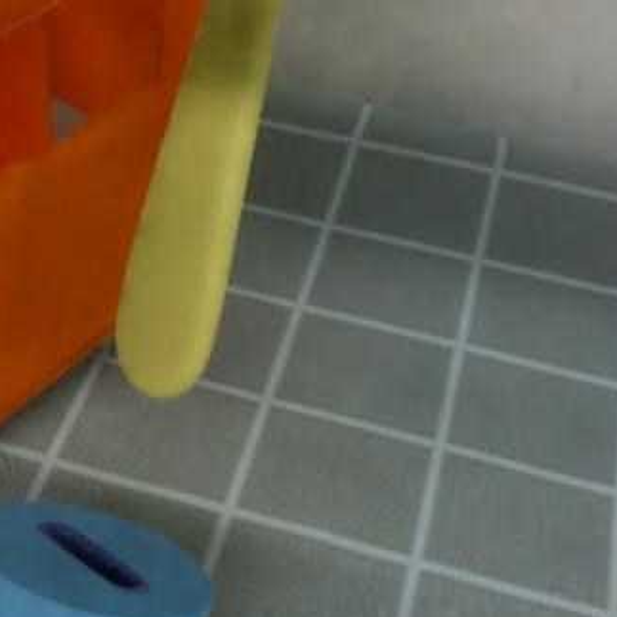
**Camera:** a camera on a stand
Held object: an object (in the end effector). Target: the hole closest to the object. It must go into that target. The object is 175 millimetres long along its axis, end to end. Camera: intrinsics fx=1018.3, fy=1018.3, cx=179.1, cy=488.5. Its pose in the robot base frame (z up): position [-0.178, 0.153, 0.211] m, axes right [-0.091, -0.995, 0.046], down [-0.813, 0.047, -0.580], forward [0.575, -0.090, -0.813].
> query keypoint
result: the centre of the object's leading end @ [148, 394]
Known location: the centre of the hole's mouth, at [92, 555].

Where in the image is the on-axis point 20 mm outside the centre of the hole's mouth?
[123, 455]

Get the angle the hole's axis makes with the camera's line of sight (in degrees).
67°

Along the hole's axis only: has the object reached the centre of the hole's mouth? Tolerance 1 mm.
no

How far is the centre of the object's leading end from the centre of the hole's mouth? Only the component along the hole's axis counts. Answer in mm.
30 mm

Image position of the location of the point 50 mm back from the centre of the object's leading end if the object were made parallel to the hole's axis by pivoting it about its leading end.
[235, 110]

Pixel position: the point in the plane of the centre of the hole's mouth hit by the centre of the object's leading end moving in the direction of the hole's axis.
[103, 543]

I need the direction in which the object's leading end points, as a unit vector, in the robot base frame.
[-0.52, 0.24, -0.82]

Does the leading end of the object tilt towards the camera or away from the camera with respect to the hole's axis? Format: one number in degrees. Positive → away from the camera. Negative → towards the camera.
2

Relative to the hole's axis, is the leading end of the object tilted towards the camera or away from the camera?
away

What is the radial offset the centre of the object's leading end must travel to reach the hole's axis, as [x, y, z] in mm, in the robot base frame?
[-5.2, 2.1, 4.3]

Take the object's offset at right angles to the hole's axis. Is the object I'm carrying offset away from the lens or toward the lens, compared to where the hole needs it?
It's offset away from the lens.

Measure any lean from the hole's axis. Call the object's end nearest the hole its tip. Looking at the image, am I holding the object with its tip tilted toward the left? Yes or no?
No

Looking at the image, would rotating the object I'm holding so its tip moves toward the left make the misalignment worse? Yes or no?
No
